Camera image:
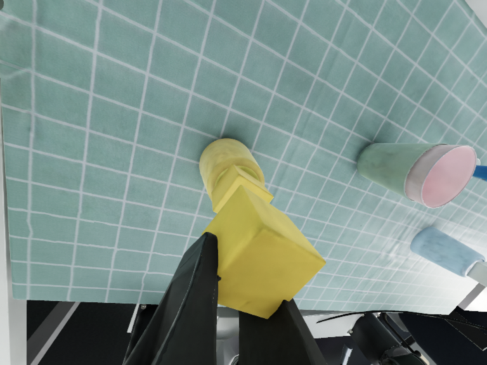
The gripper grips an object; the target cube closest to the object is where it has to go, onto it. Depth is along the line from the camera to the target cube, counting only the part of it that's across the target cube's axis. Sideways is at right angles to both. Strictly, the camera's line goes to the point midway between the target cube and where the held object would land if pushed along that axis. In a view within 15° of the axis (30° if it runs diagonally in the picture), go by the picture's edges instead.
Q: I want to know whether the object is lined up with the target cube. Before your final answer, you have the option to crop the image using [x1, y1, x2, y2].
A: [160, 130, 350, 320]
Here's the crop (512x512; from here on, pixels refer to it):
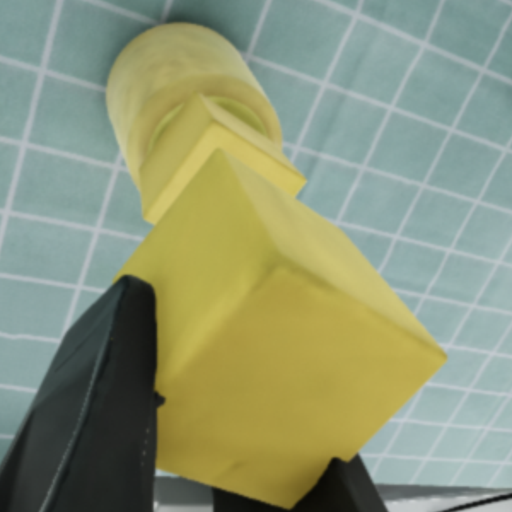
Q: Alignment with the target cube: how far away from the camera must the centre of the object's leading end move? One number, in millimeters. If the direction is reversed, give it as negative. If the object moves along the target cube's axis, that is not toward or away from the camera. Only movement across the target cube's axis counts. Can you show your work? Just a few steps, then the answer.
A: Leading end at (231, 253), target cube at (227, 199)
Gap along the axis ≈ 34.2 mm
Pushed straight on, it lands at (203, 182)
Its miss has a component of 25.2 px closer to the camera
Scale that way ≈ 3.17 px/mm
Offset = 25.2 / 3.17 = 7.9 mm
Final answer: 7.9
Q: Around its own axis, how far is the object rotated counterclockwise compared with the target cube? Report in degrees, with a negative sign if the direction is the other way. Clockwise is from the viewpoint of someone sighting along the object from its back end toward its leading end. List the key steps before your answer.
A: Across its leading end, its midline runs from (181, 313) to (284, 190)
Matched to the target cube, that would run from (183, 314) to (282, 188)
So it's rolled about 2° clockwise
Final answer: -2
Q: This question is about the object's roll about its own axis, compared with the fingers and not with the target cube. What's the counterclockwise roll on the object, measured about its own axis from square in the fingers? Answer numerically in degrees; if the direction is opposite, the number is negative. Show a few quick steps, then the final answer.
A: Across its leading end, its midline runs from (181, 313) to (284, 190)
Square in the fingers, that would run from (182, 314) to (283, 189)
So it's rolled about 1° clockwise
Final answer: -1
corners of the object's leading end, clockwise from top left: (216, 144), (342, 229), (243, 343), (110, 279)
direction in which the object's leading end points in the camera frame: [-0.21, -0.35, 0.91]
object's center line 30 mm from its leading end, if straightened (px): (278, 373)
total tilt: 1 degree
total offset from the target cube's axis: 9.0 mm
